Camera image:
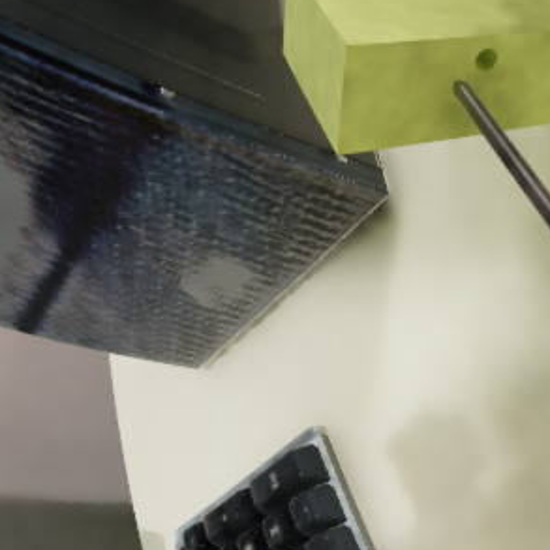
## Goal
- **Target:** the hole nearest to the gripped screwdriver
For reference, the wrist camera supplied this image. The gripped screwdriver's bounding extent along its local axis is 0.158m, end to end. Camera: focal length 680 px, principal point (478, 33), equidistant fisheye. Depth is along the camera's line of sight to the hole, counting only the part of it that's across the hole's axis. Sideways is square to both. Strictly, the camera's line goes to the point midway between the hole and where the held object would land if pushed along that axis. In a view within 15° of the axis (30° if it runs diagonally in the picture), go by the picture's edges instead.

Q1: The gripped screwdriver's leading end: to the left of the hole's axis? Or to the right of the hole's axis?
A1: Left
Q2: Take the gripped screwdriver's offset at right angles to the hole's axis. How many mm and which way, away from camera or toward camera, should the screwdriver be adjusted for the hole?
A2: 6.1 mm away from the camera.
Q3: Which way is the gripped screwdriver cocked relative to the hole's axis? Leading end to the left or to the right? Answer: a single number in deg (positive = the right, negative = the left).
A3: 4
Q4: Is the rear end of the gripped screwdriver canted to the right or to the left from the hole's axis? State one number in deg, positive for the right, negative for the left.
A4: -4
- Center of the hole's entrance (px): (486, 59)
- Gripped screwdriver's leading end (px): (450, 74)
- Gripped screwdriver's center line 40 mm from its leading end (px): (533, 188)
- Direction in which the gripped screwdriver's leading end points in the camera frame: [-0.41, -0.47, 0.78]
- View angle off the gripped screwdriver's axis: 40 deg
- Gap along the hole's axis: 0.19 cm
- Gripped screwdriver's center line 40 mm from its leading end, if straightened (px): (547, 178)
